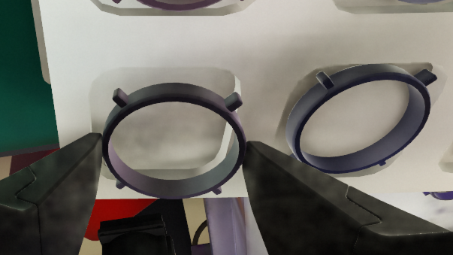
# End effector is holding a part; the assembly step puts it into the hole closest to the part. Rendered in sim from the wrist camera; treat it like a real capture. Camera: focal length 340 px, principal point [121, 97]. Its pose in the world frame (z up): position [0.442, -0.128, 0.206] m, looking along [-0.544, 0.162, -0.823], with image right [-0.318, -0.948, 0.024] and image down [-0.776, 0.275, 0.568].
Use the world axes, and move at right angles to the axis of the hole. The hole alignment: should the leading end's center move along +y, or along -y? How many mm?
+y, 2.7 mm
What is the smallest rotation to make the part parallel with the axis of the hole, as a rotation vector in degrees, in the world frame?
[6, -1, 0]
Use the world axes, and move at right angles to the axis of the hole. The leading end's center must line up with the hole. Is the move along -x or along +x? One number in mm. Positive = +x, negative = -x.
0.1
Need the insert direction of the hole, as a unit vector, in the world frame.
[0.00, 0.00, -1.00]
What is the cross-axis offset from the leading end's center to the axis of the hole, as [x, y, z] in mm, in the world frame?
[0.1, 2.7, 0.0]
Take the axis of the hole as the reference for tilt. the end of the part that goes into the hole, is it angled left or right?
right
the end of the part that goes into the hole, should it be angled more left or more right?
left
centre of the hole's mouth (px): [161, 129]
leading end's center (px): [171, 138]
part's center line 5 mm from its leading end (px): [171, 148]
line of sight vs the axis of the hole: 41°
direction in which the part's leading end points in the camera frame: [0.08, -0.58, 0.81]
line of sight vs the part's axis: 42°
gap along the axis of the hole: 5.4 mm
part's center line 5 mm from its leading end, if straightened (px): [173, 148]
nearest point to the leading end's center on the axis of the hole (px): [163, 140]
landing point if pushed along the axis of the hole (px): [169, 128]
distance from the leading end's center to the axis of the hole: 2.7 mm
